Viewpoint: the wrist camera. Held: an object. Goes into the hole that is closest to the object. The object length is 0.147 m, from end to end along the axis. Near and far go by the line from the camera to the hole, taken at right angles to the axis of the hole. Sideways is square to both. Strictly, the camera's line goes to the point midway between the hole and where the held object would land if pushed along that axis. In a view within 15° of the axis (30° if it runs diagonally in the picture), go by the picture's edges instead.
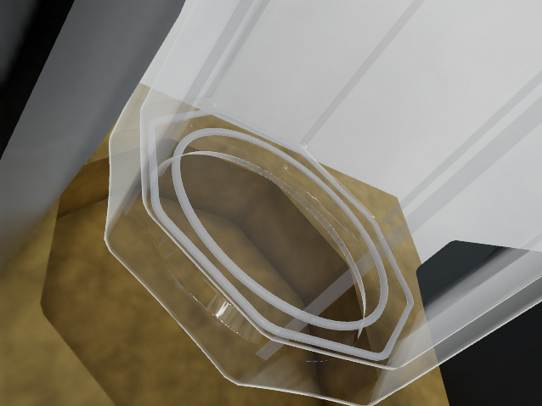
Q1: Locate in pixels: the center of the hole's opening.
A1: (233, 281)

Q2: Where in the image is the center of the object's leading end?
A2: (263, 245)

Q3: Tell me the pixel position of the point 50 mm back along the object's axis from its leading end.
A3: (448, 38)

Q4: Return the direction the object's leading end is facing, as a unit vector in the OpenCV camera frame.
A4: [-0.58, 0.67, 0.46]

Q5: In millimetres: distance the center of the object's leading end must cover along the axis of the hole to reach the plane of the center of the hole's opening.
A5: 7.4 mm

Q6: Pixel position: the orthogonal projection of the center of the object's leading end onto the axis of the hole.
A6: (253, 261)

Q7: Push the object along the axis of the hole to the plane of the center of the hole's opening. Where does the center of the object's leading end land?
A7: (243, 265)

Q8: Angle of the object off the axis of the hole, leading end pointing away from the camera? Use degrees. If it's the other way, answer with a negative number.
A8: -7

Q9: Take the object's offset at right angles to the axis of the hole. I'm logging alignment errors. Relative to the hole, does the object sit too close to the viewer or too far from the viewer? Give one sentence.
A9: It sits too far from the viewer.

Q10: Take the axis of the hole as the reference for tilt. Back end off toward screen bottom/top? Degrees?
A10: Toward screen top, 3°

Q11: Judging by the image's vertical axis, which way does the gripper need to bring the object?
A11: Down

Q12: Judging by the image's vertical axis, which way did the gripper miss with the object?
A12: Up
